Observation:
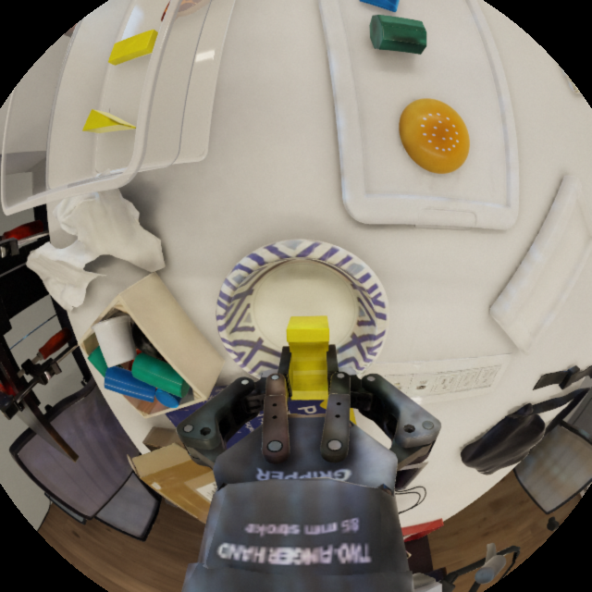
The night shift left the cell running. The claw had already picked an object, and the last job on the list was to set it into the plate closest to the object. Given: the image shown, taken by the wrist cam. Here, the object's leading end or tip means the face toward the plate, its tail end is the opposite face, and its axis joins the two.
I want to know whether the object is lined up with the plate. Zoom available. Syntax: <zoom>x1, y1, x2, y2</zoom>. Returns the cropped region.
<zoom>190, 120, 520, 450</zoom>
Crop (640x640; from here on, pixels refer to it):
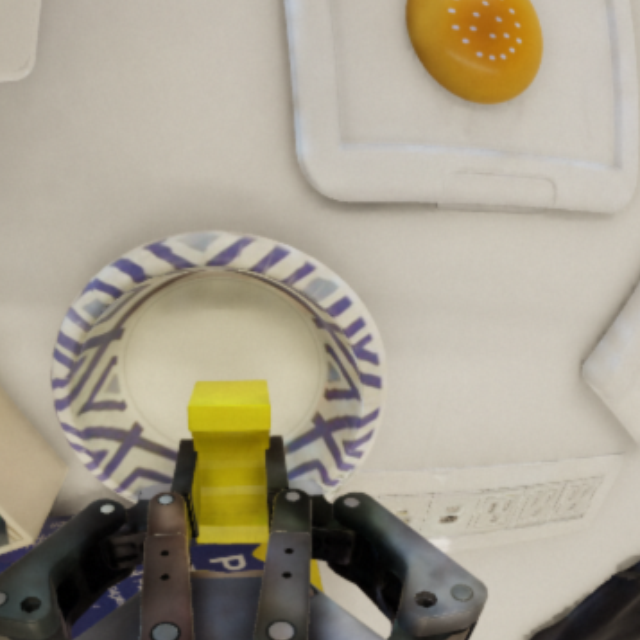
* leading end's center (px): (233, 446)
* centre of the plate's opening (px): (217, 412)
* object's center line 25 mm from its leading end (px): (231, 475)
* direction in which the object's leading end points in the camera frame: [0.08, -0.23, 0.97]
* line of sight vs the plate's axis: 32°
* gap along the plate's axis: 10 mm
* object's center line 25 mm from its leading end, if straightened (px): (232, 485)
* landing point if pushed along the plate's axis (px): (233, 432)
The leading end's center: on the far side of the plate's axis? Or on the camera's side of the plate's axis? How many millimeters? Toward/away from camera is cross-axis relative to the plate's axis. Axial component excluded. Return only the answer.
far side, 10 mm
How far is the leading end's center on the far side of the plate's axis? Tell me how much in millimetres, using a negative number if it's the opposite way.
+10
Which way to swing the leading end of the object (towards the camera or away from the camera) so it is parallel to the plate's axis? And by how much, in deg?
towards, 10°
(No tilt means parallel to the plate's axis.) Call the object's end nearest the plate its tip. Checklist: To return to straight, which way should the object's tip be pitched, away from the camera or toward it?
The tip should be pitched 10° toward the camera.
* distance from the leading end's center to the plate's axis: 13 mm
